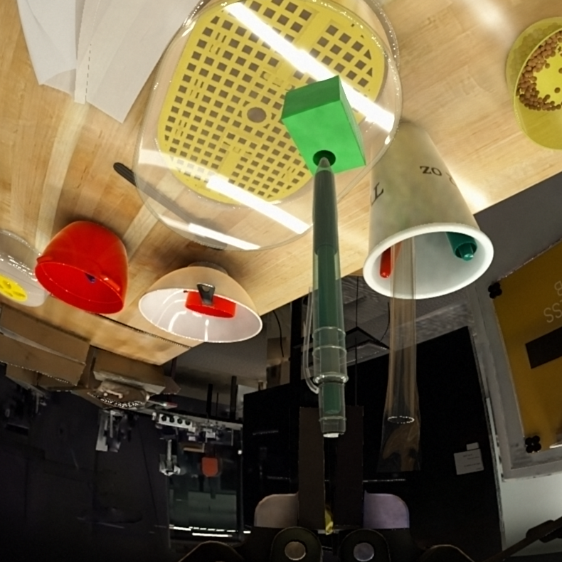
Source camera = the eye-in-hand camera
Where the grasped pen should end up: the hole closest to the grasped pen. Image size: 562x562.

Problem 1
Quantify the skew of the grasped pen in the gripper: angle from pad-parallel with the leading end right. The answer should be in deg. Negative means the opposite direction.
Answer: -3.1
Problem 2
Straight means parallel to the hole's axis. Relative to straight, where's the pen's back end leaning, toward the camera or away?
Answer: It's leaning toward the camera.
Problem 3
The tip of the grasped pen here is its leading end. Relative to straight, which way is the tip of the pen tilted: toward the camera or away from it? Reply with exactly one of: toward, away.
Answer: away
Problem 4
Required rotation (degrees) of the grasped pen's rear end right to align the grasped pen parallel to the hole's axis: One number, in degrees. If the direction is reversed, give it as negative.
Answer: -0.5
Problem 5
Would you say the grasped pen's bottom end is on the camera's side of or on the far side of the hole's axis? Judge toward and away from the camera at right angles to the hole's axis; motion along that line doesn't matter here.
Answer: camera's side
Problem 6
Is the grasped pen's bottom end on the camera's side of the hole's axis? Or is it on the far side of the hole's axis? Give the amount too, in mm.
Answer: camera's side, 8 mm
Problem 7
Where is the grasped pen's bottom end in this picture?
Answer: (324, 158)
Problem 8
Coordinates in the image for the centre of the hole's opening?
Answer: (324, 159)
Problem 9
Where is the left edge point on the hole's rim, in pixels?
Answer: (312, 159)
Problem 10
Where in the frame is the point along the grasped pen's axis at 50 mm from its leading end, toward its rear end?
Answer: (324, 220)
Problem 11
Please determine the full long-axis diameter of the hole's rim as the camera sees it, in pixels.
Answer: 23 px
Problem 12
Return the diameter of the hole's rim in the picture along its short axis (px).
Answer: 18 px
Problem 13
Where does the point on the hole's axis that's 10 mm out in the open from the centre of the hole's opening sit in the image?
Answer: (324, 170)
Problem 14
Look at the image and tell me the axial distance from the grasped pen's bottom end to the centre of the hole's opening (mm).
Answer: 10 mm
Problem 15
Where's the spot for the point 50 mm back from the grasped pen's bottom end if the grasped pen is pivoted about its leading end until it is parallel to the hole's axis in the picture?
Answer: (324, 230)
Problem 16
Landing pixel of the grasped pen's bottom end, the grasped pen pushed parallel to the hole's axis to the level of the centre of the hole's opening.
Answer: (324, 147)
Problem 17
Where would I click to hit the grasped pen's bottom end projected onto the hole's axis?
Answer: (324, 170)
